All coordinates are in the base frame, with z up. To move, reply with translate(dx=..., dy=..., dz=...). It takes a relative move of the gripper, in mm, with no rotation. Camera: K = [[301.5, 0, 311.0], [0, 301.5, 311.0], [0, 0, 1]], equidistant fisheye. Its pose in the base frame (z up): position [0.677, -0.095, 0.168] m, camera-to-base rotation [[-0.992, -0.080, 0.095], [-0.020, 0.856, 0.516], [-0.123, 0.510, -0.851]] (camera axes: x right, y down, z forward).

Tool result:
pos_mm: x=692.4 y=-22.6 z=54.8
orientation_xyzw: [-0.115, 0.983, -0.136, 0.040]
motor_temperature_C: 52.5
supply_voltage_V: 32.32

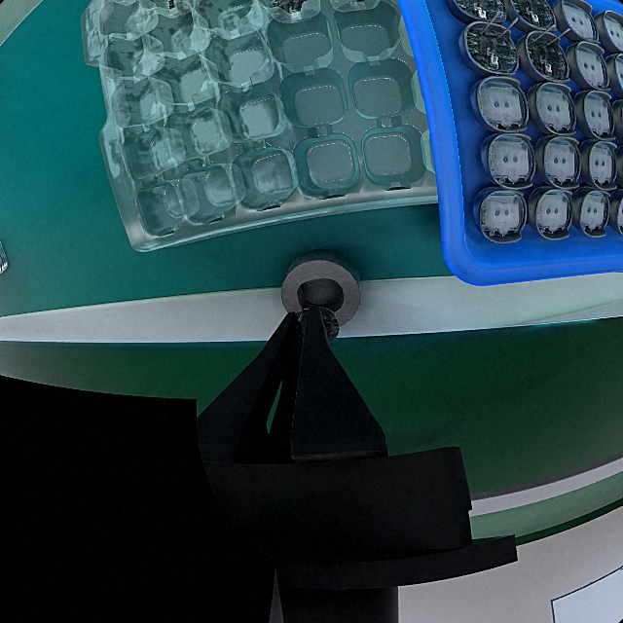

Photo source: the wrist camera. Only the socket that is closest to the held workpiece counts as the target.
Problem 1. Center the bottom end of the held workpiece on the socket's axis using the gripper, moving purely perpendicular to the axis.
translate(dx=-0.4, dy=-3.5, dz=0.0)

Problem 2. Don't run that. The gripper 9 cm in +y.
translate(dx=0.0, dy=90.0, dz=0.0)
